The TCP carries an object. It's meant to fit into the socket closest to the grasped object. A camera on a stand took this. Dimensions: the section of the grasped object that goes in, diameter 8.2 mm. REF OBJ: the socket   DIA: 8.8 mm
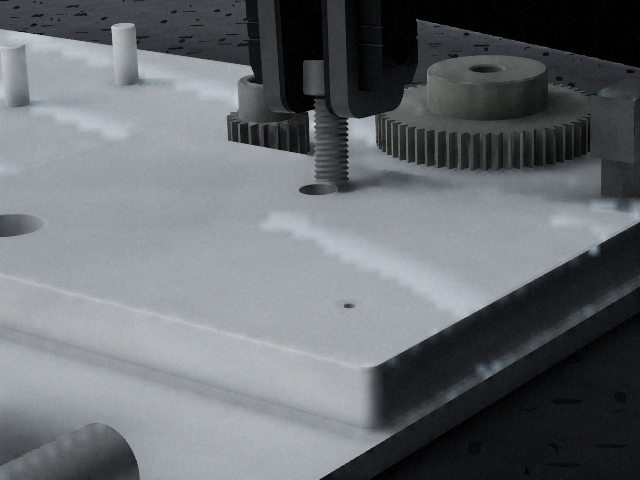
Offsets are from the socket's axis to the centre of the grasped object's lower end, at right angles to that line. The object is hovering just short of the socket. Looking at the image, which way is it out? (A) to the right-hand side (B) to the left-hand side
A

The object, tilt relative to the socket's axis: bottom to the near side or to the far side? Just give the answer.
near side

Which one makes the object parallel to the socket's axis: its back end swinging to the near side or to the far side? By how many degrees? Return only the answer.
13° to the near side

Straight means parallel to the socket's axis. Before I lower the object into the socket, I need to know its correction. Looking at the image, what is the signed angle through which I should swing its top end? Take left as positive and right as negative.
2°

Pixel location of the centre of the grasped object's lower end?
(331, 180)

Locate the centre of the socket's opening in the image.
(318, 189)

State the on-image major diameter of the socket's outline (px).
38

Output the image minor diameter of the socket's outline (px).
11

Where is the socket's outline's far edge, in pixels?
(318, 183)

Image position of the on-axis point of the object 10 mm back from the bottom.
(331, 138)

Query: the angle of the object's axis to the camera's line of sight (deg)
86

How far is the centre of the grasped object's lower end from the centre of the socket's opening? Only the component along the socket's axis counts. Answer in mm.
1.9 mm

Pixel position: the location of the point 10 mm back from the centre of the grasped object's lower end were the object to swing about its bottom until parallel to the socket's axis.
(330, 139)

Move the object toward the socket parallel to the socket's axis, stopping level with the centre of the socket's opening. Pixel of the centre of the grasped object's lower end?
(331, 188)

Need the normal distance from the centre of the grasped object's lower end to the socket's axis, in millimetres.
3.1
